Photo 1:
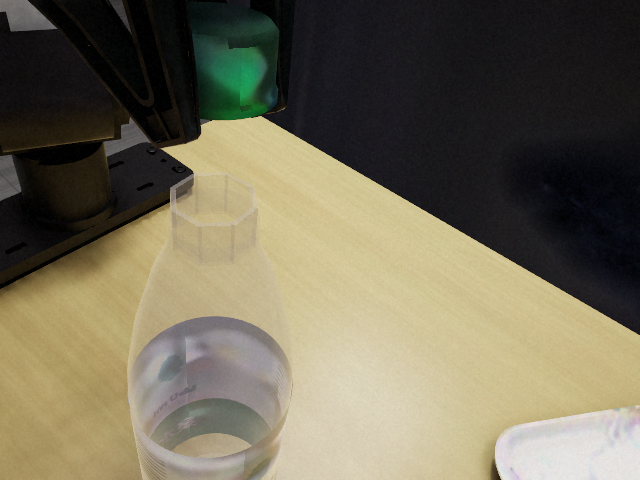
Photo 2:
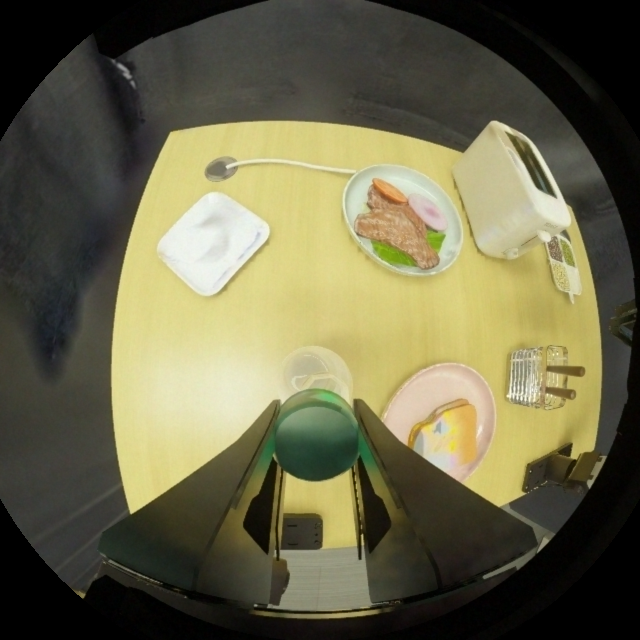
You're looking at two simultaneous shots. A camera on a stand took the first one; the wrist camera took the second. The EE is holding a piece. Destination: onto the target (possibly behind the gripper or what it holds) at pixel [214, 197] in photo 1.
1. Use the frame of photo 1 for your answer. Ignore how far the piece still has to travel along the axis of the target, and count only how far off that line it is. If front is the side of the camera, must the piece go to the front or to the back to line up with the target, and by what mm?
To the front, 10.1 mm.
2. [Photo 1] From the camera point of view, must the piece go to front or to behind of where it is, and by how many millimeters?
To front, 10.1 mm
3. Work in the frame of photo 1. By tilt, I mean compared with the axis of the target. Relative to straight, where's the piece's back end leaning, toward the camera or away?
It's leaning away from the camera.
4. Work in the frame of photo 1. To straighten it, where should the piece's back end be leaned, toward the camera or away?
It should be leaned toward the camera.
